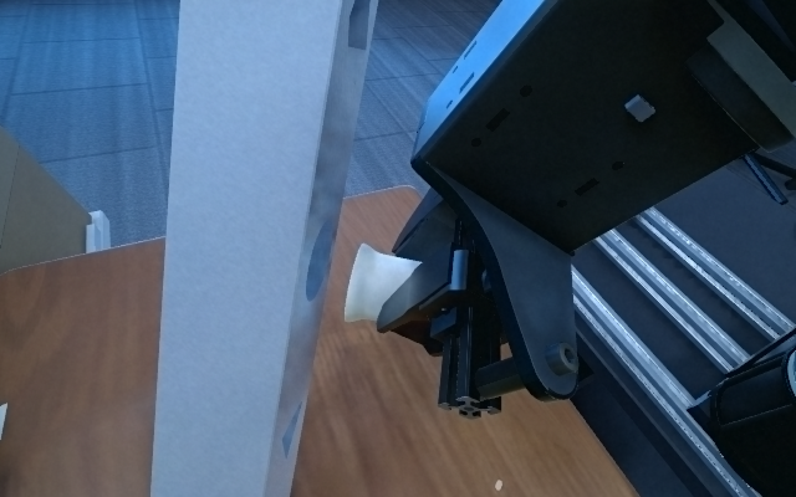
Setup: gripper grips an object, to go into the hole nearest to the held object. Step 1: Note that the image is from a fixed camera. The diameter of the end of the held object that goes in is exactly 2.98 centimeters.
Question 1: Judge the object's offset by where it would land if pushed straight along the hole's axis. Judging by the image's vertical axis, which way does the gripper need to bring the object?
Up

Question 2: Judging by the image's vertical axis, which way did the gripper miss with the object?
Down
